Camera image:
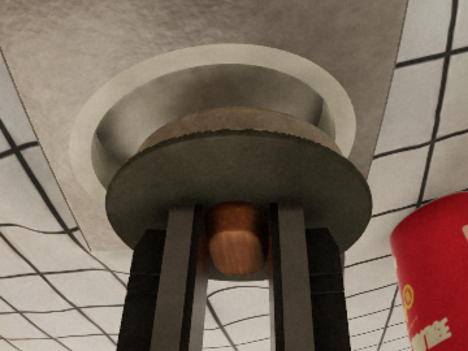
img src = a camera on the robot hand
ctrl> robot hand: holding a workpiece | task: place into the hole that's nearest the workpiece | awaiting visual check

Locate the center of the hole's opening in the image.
(215, 158)
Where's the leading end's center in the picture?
(239, 180)
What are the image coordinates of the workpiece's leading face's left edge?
(134, 183)
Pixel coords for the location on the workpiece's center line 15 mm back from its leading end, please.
(238, 233)
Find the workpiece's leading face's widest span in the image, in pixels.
215 px
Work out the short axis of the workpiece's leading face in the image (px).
131 px
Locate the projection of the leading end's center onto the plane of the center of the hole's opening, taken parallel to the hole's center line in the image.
(235, 156)
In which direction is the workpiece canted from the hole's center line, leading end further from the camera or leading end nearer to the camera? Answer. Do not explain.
further
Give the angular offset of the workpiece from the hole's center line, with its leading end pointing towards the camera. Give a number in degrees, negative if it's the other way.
-1.6
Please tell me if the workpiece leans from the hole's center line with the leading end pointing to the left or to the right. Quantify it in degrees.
right, 8.6 degrees
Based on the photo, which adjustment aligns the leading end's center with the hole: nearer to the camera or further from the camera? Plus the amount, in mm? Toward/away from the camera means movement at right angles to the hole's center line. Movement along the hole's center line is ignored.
nearer, 0.6 mm
